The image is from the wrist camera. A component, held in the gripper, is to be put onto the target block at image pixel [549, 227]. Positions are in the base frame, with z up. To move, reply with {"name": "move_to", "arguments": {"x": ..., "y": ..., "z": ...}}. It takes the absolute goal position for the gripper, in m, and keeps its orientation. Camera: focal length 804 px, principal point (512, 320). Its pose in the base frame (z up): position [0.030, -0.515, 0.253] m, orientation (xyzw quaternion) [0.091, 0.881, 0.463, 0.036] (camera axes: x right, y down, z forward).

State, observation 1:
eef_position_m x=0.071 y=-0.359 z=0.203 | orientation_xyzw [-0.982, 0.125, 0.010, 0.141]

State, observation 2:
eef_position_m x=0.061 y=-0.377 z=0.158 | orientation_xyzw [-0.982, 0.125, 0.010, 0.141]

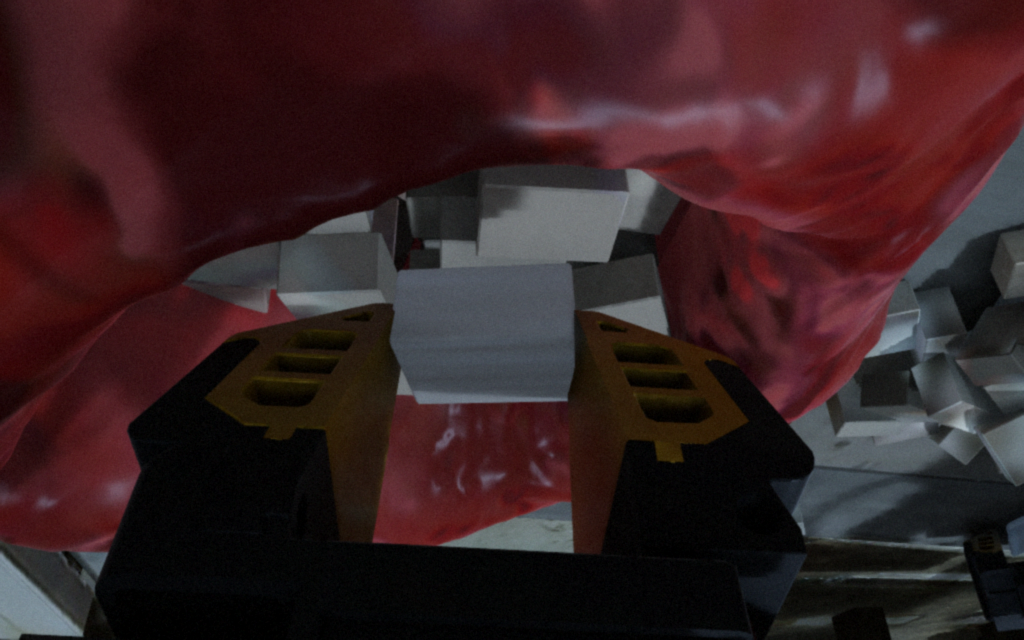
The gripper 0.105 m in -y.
{"name": "move_to", "arguments": {"x": 0.061, "y": -0.482, "z": 0.158}}
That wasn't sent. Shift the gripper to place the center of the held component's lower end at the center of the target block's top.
{"name": "move_to", "arguments": {"x": 0.049, "y": -0.362, "z": 0.126}}
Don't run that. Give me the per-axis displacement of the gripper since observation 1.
x=-0.010 y=-0.018 z=-0.045
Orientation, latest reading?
[-0.982, 0.125, 0.010, 0.141]
